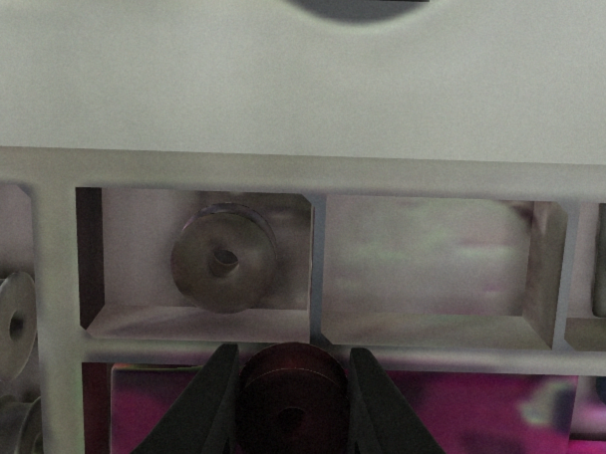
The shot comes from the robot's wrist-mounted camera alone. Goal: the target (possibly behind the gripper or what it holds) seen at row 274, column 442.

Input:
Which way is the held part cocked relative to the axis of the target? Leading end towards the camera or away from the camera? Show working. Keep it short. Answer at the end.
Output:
If it were straight, the held part would be seen about 31° from end-on
It's seen about 37° from end-on
Its rear end leans 37 - 31 = 6° away from the camera, so its leading end points towards the camera
Final answer: Towards

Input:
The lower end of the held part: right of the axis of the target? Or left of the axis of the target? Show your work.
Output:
Leading end at (292, 390), target at (442, 274)
Gap along the axis ≈ 4.4 mm
Pushed straight in, it lands at (292, 377)
Its miss has a component of 171.7 px left
Scale that way ≈ 5.33 px/mm
Offset = 171.7 / 5.33 = 32.2 mm
Final answer: Left

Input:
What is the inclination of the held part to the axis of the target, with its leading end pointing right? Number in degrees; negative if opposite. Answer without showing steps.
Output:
+2

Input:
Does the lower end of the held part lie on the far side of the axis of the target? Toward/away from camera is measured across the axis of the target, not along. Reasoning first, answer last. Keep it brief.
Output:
Leading end at (292, 390), target at (442, 274)
Gap along the axis ≈ 4.4 mm
Pushed straight in, it lands at (292, 377)
Its miss has a component of 61.9 px away from the camera
Scale that way ≈ 4.96 px/mm
Offset = 61.9 / 4.96 = 12.5 mm
Final answer: Yes

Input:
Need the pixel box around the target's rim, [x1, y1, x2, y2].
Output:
[319, 194, 570, 350]

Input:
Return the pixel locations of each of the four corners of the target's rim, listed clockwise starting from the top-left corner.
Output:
(326, 194), (570, 201), (552, 350), (319, 344)

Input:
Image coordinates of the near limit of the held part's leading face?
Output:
(277, 343)

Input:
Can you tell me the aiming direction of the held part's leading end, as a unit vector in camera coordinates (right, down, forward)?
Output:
[0.00, -0.29, 0.96]

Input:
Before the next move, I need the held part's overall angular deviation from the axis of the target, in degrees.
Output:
6°
